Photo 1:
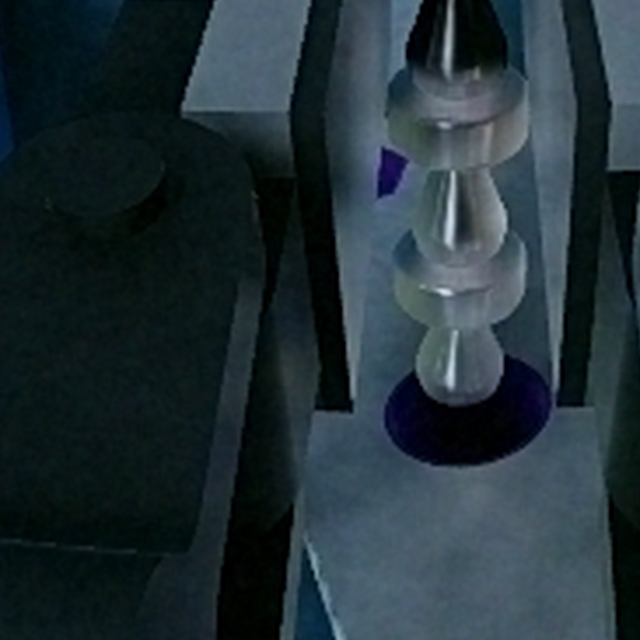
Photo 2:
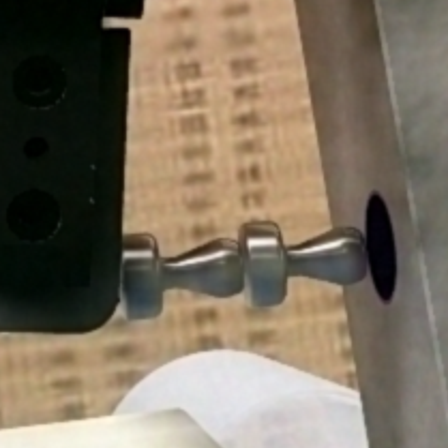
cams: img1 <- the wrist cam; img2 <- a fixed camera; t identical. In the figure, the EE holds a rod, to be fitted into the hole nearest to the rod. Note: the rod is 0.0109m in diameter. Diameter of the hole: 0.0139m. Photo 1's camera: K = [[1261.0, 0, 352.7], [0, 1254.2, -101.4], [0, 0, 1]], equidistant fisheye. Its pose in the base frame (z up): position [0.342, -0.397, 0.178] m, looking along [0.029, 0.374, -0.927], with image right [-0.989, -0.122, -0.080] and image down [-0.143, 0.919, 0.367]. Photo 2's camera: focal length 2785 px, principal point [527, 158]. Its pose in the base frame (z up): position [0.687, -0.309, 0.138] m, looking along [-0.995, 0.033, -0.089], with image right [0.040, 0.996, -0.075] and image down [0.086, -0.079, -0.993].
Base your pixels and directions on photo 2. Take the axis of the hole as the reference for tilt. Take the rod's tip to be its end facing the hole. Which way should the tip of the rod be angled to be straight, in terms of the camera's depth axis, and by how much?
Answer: Away from the camera, 6°

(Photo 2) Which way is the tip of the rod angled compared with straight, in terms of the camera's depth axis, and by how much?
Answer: Toward the camera, 6°

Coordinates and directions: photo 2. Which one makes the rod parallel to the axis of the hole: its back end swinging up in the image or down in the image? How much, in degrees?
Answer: Down, 1°
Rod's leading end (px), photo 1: [460, 385]
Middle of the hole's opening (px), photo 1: [467, 407]
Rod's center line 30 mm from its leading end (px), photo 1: [457, 100]
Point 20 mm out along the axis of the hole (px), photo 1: [439, 234]
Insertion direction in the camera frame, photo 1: [0.16, 0.92, 0.35]
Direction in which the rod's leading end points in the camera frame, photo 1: [0.05, 0.93, 0.36]
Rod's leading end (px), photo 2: [364, 253]
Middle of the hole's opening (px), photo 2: [380, 247]
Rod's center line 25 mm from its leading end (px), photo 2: [170, 273]
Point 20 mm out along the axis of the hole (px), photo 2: [229, 264]
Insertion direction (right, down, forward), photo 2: [0.95, -0.10, 0.31]
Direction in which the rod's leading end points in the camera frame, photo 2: [0.97, -0.09, 0.20]
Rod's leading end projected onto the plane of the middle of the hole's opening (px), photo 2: [381, 251]
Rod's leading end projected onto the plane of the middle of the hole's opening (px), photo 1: [462, 403]

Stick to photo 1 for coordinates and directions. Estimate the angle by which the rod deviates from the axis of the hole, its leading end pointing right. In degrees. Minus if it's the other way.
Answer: -6

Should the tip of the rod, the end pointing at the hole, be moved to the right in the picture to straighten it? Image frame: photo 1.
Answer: Yes

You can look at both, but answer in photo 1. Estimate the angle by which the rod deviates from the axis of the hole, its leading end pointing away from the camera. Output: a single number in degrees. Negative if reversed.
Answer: 1
